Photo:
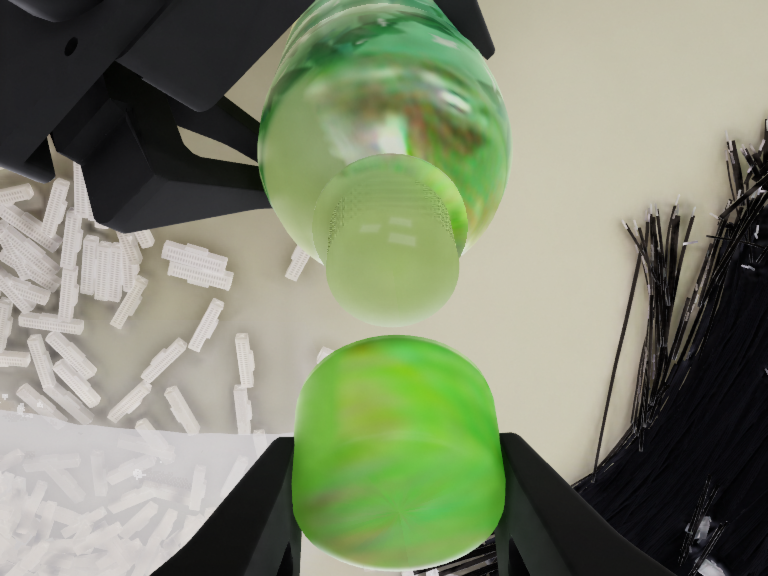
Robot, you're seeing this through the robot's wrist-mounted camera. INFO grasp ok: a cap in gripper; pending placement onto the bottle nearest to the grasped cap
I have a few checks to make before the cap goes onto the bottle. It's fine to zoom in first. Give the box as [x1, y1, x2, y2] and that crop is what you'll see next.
[120, 140, 540, 560]
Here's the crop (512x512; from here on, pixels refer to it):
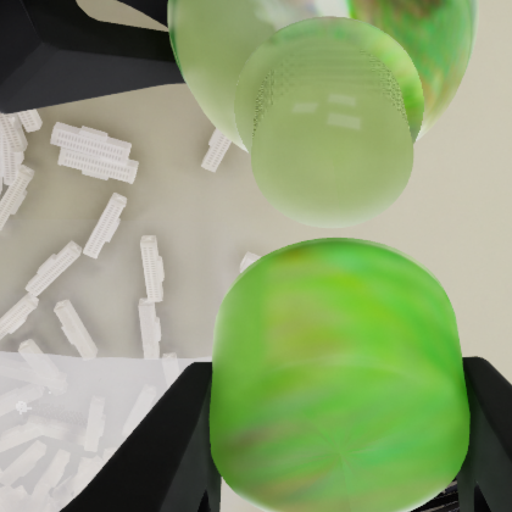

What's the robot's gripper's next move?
Tilt the cap's tail end 7° to the near side, pivoting on its leading end. Shift the cap 0.5 mm right and 8.0 mm to the near side. Then guide it straight on.
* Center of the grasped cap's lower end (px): [335, 327]
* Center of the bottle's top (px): [332, 159]
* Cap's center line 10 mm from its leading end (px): [337, 388]
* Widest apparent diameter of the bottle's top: 163 px
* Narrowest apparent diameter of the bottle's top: 143 px
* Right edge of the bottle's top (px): [415, 156]
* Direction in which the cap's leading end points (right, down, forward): [-0.02, -0.59, 0.80]
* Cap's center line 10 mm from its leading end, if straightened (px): [337, 381]
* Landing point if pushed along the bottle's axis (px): [330, 206]
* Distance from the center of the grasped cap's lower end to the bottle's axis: 8.0 mm
